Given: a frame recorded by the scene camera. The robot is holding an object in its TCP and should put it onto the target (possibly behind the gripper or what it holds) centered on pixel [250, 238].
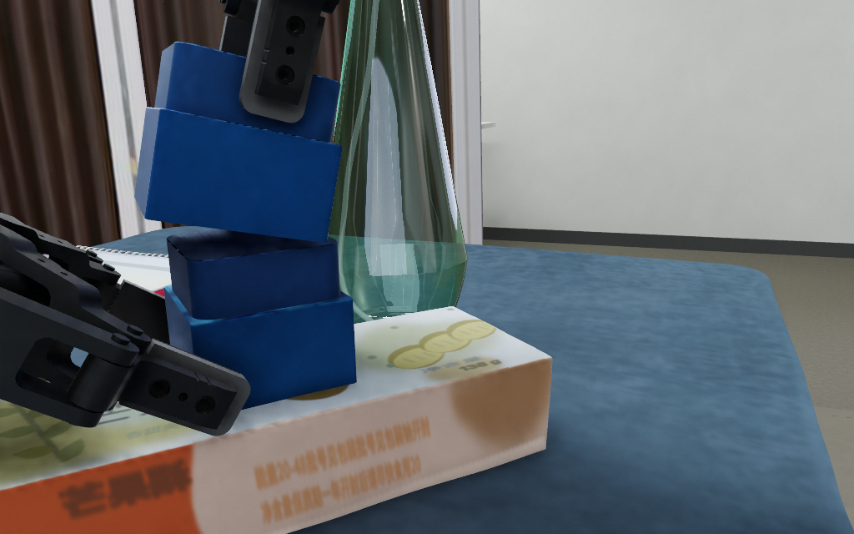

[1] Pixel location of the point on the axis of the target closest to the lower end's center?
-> (248,214)
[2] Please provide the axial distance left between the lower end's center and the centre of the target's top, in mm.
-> 10.0
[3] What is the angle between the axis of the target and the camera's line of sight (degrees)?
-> 79
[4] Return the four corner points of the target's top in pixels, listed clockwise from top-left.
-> (162,235), (295,221), (344,242), (189,262)
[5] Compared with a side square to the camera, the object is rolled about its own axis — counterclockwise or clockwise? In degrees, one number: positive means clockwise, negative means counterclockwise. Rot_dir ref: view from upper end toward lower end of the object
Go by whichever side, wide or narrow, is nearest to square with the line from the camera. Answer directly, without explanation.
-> -11
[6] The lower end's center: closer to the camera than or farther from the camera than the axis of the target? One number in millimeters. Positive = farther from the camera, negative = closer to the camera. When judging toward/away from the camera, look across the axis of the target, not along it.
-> -6.3
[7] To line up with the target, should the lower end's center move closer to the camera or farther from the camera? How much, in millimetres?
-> 6.3 mm farther
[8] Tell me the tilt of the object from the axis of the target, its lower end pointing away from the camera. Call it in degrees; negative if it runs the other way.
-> -2
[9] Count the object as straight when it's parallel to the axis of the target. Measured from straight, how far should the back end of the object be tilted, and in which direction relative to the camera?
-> 2°, toward the camera
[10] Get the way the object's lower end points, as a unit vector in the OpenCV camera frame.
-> [-0.19, 0.97, 0.14]
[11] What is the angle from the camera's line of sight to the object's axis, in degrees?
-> 83
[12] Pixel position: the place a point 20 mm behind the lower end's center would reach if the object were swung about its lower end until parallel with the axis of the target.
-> (221,168)
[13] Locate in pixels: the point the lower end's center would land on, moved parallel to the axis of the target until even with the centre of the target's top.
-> (228,243)
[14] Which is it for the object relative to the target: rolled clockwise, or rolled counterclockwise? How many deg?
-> 3° clockwise
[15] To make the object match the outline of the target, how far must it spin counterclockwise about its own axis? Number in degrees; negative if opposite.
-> 3
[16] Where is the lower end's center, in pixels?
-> (226,218)
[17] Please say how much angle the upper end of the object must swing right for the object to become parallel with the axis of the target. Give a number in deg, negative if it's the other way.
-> -13
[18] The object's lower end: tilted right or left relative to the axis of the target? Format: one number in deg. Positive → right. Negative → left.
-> -13
